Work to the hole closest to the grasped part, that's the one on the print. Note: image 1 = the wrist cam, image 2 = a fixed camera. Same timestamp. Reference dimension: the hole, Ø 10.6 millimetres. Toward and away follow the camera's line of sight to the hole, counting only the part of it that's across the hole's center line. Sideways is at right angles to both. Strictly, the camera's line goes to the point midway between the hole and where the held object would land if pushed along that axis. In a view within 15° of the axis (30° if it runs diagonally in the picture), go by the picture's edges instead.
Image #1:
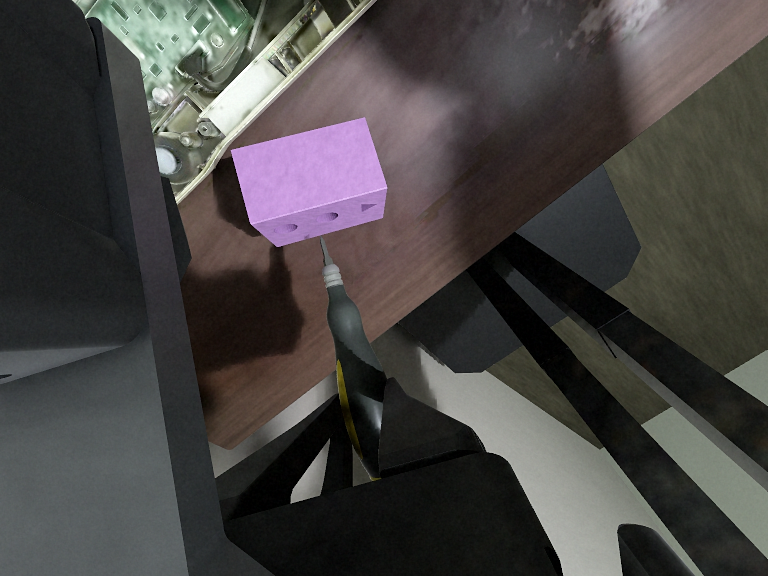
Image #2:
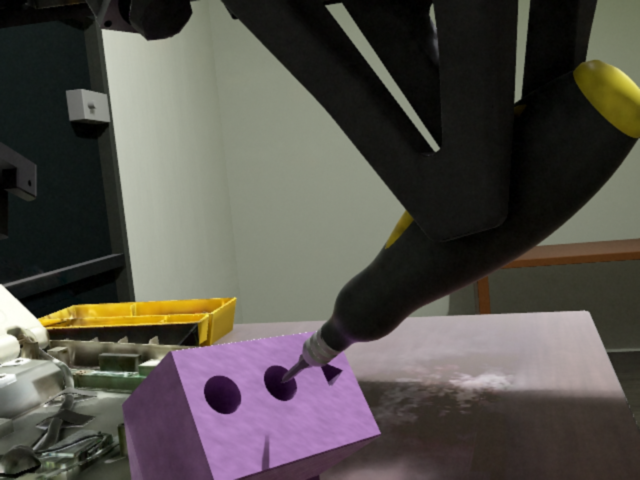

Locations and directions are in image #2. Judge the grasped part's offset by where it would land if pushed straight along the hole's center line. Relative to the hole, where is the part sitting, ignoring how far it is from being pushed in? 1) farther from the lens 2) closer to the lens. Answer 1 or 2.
2
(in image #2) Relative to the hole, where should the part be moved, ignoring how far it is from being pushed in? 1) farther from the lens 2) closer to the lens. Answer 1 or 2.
1
